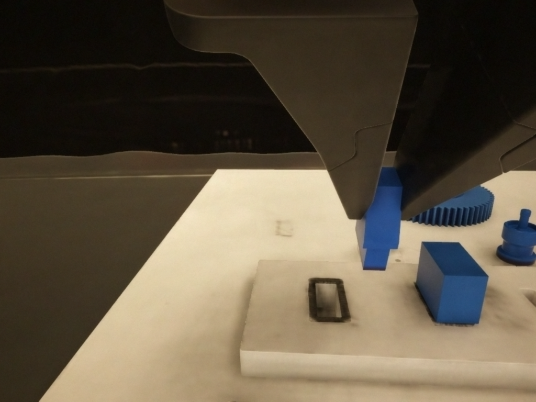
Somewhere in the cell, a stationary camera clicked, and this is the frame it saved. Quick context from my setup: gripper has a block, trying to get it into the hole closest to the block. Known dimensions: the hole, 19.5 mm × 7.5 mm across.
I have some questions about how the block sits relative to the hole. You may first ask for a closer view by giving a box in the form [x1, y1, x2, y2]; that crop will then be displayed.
[270, 150, 480, 360]
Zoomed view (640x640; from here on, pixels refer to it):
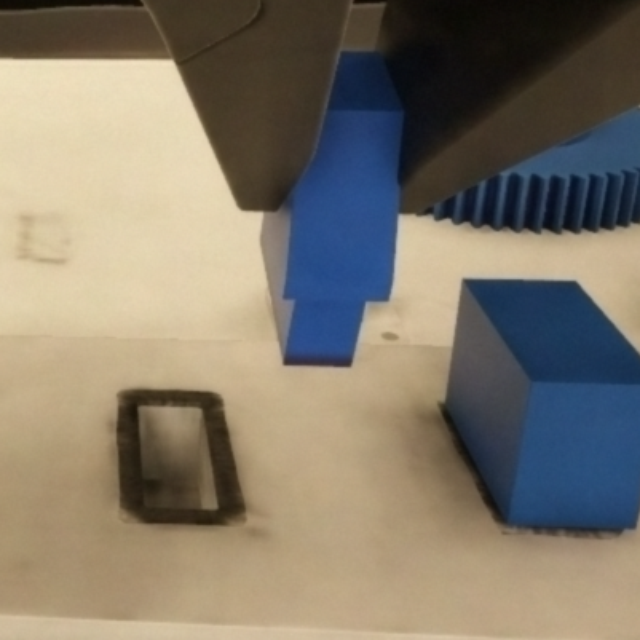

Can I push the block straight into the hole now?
Not yet. Tilt the block's top 3.2° left and 15.7° away from the camera, pivoting on its bottom. Move the block 12 mm left and 4 mm toward the camera. Then guide it straight in.

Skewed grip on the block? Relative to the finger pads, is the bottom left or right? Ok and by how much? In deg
0.4° right

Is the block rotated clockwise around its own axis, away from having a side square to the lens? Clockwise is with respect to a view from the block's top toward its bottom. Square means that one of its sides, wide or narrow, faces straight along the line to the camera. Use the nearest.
No
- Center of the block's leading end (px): (302, 299)
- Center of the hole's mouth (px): (175, 451)
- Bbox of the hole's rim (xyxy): [136, 399, 220, 510]
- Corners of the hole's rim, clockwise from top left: (136, 399), (203, 401), (220, 510), (143, 507)
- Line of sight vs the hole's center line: 55.5°
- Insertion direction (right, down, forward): [0.02, 0.94, 0.35]
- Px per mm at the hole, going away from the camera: 5.5
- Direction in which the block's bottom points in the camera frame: [0.02, 0.81, 0.59]
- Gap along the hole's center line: 17 mm
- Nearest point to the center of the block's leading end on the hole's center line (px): (181, 306)
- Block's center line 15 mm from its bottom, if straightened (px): (314, 161)
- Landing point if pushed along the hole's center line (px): (290, 442)
